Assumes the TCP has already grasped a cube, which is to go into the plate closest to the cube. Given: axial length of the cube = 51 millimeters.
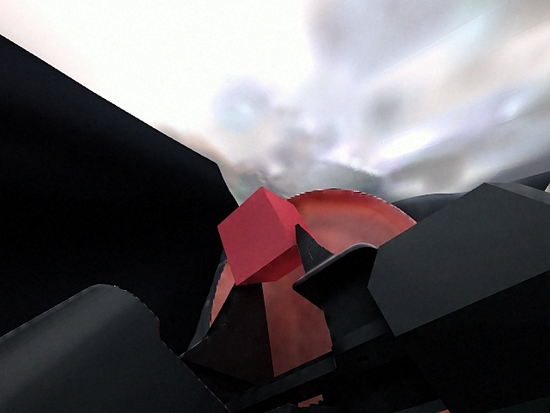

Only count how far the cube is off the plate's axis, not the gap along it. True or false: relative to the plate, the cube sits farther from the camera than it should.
True
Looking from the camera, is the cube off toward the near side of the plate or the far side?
Far side
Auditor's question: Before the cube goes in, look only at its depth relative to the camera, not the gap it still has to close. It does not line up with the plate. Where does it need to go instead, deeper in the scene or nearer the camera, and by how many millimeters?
Nearer the camera, 24.1 mm
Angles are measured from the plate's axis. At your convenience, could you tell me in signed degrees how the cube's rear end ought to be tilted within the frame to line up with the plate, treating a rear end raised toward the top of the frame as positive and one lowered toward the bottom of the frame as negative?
+15°
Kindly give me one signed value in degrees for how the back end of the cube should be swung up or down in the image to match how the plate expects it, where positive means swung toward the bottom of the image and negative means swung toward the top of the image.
-15°
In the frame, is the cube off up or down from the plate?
up
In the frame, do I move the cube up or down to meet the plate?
down
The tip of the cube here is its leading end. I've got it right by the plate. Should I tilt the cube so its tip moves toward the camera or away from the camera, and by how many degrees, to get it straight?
Tip toward the camera, 14°
